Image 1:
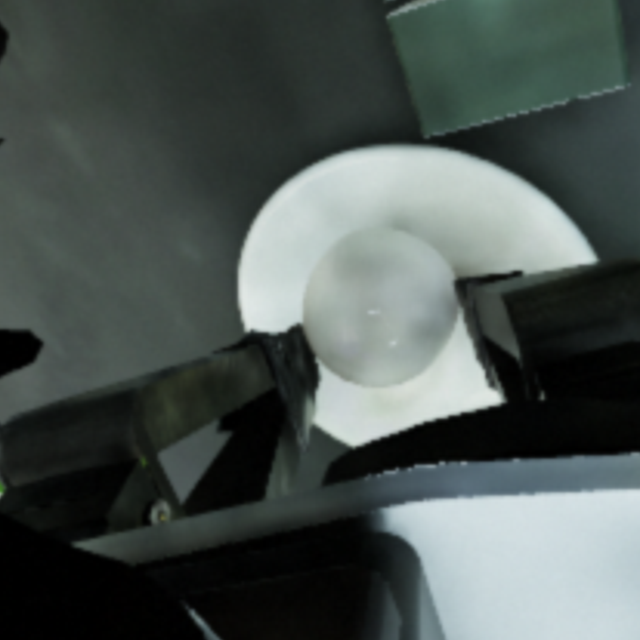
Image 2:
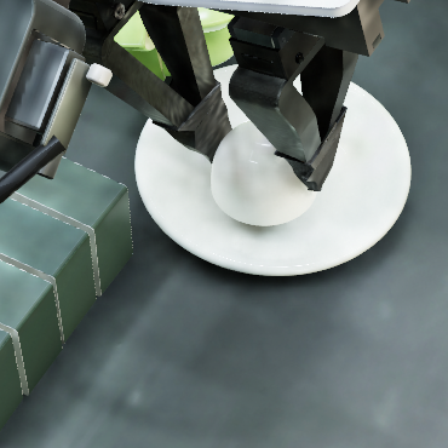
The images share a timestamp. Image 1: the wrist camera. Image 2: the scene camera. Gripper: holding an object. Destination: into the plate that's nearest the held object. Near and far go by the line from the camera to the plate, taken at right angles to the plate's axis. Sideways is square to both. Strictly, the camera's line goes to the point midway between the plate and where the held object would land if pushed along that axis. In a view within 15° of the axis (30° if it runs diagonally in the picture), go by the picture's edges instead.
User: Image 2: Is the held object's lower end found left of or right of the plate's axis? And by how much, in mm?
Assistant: Left, 3.5 mm

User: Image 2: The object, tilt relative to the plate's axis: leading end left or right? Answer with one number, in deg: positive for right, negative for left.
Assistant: 1

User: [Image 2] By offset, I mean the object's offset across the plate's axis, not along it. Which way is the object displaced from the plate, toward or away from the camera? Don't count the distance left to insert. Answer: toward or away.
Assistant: toward

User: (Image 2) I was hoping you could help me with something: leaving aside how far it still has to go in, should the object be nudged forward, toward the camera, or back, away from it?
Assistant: back
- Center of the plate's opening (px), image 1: [414, 332]
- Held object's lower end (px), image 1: [386, 294]
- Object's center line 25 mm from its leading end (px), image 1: [360, 350]
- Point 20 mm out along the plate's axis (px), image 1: [395, 378]
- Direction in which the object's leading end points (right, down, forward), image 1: [0.16, -0.51, 0.84]
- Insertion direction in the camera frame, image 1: [0.19, -0.51, 0.84]
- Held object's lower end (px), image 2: [264, 186]
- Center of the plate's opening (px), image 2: [275, 161]
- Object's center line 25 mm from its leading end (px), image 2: [264, 138]
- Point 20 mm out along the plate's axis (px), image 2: [276, 124]
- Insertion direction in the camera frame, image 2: [-0.06, 0.58, 0.81]
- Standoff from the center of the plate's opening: 1.5 mm
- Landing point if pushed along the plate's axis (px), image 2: [264, 188]
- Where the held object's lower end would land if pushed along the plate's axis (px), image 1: [388, 292]
